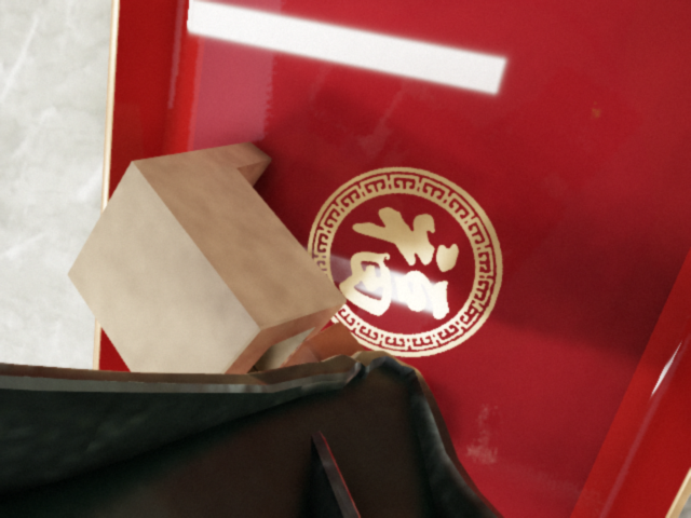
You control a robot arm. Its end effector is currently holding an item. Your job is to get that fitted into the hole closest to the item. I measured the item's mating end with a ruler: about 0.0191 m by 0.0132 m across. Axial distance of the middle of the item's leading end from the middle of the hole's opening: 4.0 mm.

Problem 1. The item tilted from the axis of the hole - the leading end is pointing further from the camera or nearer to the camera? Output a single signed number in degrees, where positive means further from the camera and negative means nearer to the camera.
4
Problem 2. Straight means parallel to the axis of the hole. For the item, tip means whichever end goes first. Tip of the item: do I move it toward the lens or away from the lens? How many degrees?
Toward the lens, 4°
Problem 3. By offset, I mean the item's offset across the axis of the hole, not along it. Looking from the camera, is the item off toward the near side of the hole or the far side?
Near side
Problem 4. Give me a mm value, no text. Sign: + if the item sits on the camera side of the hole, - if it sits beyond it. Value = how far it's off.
8.6
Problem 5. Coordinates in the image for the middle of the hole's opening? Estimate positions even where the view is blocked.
(269, 364)
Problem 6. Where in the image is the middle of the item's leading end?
(298, 353)
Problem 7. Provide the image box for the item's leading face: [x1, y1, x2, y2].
[261, 318, 338, 381]
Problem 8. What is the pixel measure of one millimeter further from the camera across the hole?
1.0
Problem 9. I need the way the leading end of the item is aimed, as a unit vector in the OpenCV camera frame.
[-0.62, -0.70, 0.35]
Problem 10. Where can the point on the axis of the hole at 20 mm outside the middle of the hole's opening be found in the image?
(324, 437)
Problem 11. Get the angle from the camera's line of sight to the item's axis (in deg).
74°
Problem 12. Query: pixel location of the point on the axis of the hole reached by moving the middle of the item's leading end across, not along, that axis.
(279, 378)
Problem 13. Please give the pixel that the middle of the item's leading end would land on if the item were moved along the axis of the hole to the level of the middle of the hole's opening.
(286, 338)
